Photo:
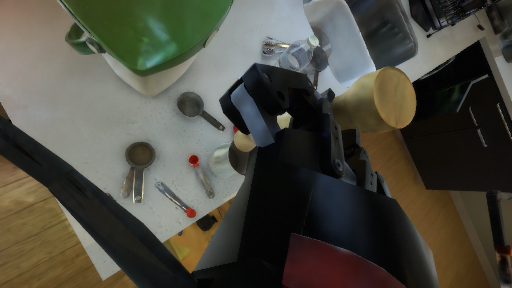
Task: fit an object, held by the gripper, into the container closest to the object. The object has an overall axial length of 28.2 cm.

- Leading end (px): (244, 140)
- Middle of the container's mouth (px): (248, 154)
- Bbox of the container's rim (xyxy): [228, 134, 266, 175]
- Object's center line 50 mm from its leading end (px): (254, 137)
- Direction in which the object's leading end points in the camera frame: [-0.37, 0.08, 0.93]

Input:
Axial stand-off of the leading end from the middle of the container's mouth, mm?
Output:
Can't tell exactly from this far: roughly 0 to 21 mm. A closer look would help.
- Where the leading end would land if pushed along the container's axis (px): (242, 141)
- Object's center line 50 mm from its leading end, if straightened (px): (256, 135)

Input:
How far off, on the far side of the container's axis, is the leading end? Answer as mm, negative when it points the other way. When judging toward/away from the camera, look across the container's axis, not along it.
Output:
-3.1

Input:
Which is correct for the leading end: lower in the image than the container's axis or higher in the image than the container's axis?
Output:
Higher

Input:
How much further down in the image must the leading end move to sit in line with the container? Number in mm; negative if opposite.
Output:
28.0

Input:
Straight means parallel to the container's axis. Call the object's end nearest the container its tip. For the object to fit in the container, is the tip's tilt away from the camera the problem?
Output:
Yes

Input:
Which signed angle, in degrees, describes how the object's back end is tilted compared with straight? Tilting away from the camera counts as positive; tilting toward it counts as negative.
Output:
-5°

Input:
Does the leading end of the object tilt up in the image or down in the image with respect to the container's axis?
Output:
Up
